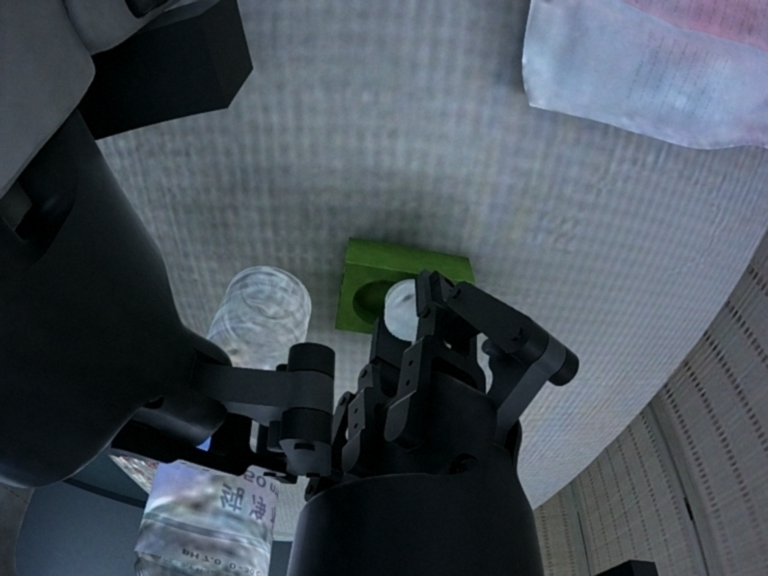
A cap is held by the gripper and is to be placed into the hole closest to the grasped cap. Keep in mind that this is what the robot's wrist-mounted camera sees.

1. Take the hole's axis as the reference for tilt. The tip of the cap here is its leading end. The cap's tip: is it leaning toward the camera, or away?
away
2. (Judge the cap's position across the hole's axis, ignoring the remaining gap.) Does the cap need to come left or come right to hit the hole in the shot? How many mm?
Left, 16.2 mm
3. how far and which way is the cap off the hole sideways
16.2 mm right
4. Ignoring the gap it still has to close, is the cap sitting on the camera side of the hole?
Yes
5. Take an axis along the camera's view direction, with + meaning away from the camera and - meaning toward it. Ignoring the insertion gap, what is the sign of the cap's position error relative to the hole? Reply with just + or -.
-
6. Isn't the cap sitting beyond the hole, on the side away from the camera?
No
